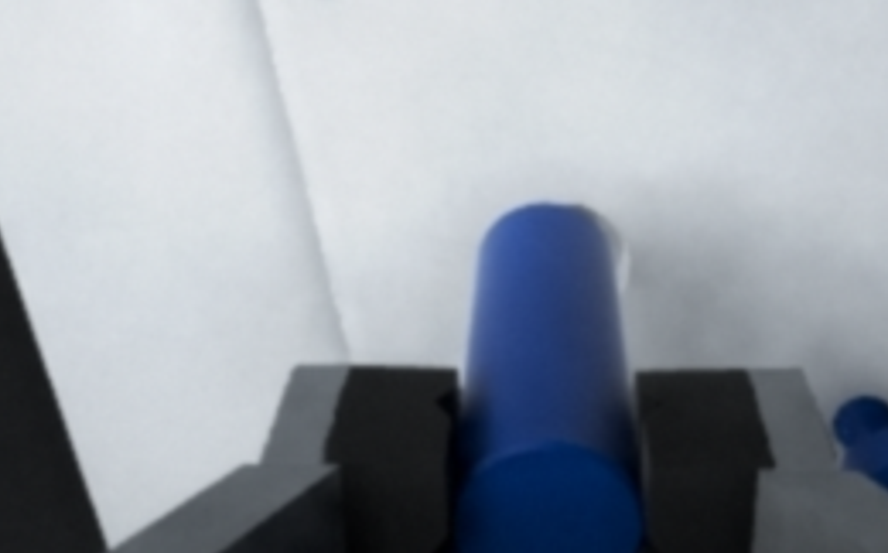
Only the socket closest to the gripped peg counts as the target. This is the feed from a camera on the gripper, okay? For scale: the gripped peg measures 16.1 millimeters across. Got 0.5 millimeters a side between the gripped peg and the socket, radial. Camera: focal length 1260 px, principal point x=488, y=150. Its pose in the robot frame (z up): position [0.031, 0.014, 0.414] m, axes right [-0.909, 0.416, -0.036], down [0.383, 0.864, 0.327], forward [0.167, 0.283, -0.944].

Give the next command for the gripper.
Move the gripped peg 2.5 mm right and 10.6 mm to the far side. Then slide it straight in.
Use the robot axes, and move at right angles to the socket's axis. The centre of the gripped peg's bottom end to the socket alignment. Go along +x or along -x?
+x
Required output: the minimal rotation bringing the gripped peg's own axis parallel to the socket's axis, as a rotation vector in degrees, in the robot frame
[1, -1, 0]
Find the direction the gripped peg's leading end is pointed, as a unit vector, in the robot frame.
[-0.01, -0.02, -1.00]
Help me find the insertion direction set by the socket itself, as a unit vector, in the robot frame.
[0.00, 0.00, -1.00]
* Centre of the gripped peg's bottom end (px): x=545, y=264
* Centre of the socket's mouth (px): x=565, y=263
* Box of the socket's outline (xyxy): [503, 205, 628, 319]
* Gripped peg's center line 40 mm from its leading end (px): x=546, y=463
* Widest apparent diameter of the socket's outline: 125 px
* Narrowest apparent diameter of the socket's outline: 114 px
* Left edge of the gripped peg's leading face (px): x=476, y=266
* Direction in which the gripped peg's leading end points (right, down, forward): [0.04, -0.35, 0.94]
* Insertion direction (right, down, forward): [0.04, -0.33, 0.94]
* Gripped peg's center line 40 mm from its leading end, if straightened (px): x=548, y=453
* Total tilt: 1 degree
